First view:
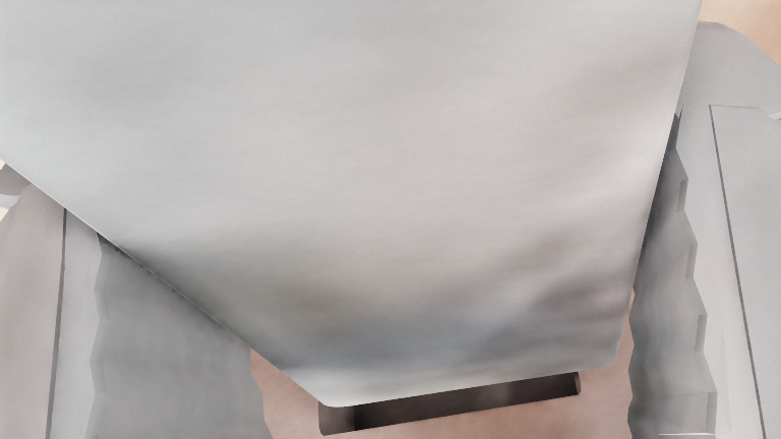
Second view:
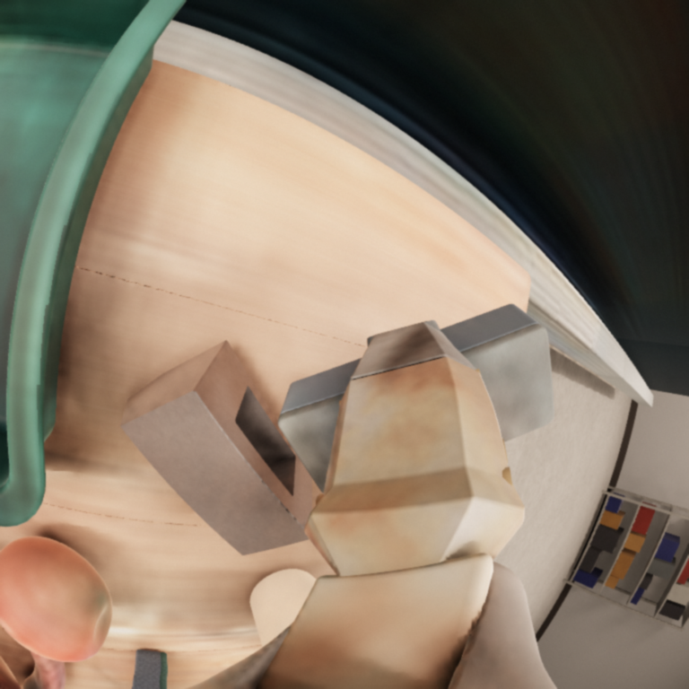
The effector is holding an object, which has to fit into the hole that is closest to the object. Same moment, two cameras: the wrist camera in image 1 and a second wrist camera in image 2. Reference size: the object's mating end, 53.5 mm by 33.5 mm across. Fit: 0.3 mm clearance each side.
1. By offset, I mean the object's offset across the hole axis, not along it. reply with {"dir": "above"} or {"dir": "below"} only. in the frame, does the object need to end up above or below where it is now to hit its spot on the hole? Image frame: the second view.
{"dir": "above"}

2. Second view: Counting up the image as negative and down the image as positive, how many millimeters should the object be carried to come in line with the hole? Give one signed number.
-7 mm

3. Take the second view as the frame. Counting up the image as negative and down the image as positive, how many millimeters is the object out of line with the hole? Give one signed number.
+7 mm

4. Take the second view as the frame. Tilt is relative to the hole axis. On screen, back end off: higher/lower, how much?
Lower, 5.5°

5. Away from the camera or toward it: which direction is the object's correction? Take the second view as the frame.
Toward the camera.

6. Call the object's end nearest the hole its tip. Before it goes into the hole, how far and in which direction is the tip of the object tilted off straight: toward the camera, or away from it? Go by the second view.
4.9° away from the camera

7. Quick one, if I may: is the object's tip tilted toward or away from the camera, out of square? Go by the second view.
Away

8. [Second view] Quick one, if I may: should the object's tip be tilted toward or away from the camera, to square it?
Toward
